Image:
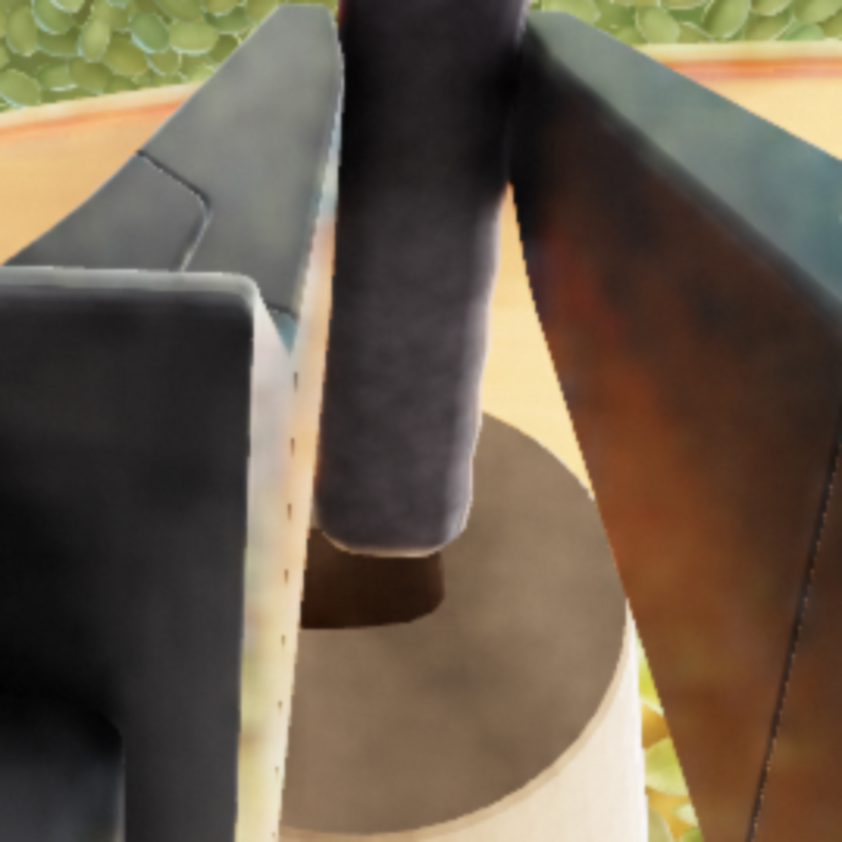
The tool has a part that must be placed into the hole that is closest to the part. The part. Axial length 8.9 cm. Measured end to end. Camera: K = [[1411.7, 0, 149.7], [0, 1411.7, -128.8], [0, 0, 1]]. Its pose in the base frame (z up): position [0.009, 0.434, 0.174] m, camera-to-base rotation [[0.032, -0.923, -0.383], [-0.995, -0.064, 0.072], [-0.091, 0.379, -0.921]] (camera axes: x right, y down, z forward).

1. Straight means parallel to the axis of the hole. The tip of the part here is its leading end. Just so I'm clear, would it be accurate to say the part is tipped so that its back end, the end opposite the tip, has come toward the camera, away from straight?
Yes
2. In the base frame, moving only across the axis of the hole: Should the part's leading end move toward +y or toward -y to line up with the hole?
+y
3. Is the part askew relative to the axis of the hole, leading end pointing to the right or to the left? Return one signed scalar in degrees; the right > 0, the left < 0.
-10
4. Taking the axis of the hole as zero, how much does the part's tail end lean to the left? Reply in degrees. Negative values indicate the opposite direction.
-10
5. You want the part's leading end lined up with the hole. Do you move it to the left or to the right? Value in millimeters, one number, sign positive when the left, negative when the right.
3.1
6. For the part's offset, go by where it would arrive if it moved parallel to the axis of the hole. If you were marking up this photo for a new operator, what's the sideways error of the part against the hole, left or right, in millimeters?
Right, 3.1 mm
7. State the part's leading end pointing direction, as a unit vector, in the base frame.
[-1.00, -0.03, -0.01]
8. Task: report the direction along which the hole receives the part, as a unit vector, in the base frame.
[-0.98, -0.20, 0.00]
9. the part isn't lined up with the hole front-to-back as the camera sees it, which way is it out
forward, toward the camera
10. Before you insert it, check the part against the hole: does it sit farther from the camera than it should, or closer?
Closer
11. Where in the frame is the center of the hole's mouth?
(353, 573)
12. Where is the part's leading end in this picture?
(382, 536)
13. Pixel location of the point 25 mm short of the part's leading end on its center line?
(404, 313)
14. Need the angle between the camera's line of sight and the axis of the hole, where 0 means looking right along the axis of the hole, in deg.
42
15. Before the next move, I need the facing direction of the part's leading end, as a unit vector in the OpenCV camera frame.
[-0.01, 0.92, 0.39]
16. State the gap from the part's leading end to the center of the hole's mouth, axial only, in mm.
7.3
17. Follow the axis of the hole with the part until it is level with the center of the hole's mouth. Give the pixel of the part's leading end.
(391, 596)
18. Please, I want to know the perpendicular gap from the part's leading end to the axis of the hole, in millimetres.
4.3
